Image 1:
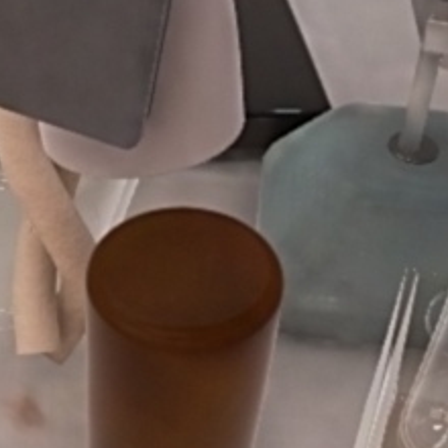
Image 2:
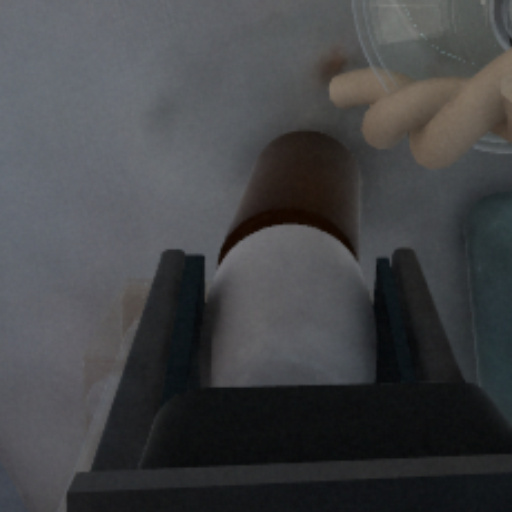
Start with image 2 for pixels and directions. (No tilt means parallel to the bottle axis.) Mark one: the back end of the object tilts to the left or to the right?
right
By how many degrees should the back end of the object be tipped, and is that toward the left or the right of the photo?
3°, toward the left.
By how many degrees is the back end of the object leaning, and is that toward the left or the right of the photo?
3°, toward the right.
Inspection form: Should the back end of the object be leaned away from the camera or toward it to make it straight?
The back end should be leaned 10° away from the camera.
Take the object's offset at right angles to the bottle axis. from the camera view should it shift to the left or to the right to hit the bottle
to the left
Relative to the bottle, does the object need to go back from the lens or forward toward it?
Back from the lens, 8.4 mm.
